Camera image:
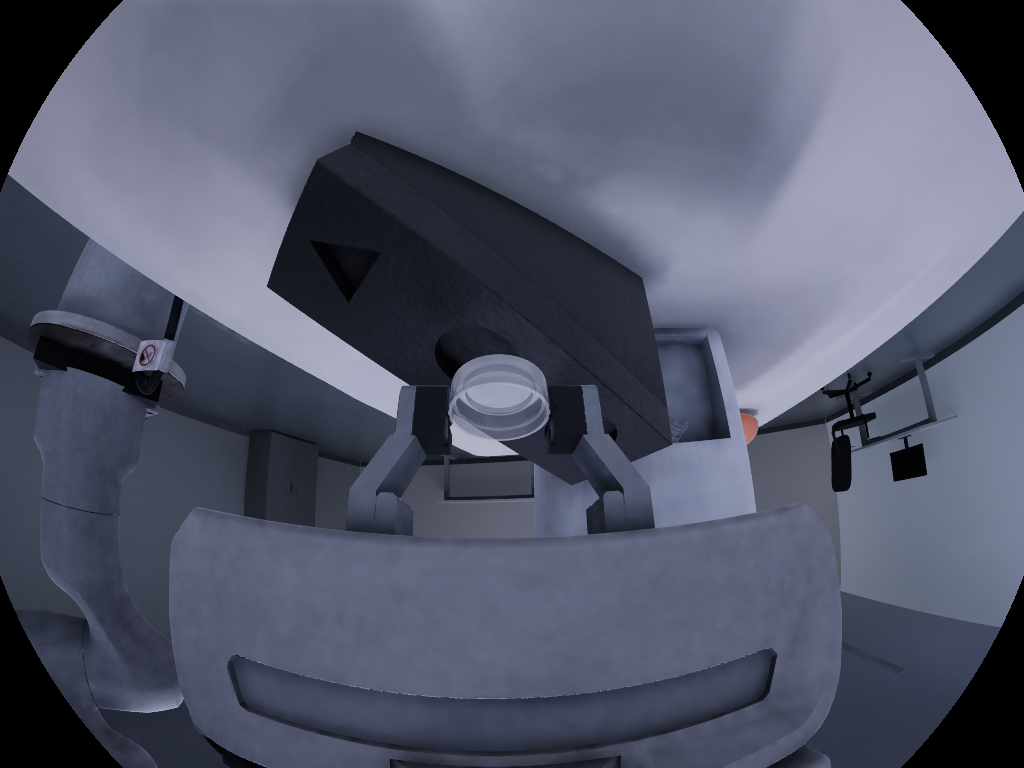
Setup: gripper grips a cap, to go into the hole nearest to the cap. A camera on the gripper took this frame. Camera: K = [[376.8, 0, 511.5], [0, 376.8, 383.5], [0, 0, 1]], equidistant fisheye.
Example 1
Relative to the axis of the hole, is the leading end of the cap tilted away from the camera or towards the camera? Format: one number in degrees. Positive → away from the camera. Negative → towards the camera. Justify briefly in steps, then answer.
Leading end at [499, 385]
10 mm back along its center line: [499, 410]
If it were straight, that would be at [493, 408]
The difference has a component of 0.5 px away from the camera
At about 1.97 px/mm, that's 0.5 / 1.97 = 0.3 mm
Its rear end leans asin(0.3 / 10) = 2° that way, so its leading end points towards the camera
Answer: -2

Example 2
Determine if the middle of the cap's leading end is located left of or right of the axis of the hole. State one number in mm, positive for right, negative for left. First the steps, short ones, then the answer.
Leading end at [499, 385], hole at [476, 360]
Gap along the axis ≈ 15.7 mm
Pushed straight in, it lands at [506, 354]
Its miss has a component of 27.4 px right
Scale that way ≈ 2.72 px/mm
Offset = 27.4 / 2.72 = 10.1 mm
Answer: 10.1

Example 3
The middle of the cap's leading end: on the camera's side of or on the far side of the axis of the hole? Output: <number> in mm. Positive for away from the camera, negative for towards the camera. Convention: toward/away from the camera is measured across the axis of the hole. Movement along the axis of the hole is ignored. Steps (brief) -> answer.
Leading end at [499, 385], hole at [476, 360]
Gap along the axis ≈ 15.7 mm
Pushed straight in, it lands at [506, 354]
Its miss has a component of 13.8 px towards the camera
Scale that way ≈ 1.95 px/mm
Offset = 13.8 / 1.95 = 7.1 mm
Answer: -7.1

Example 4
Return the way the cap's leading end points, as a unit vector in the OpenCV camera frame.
[-0.02, -0.77, 0.63]
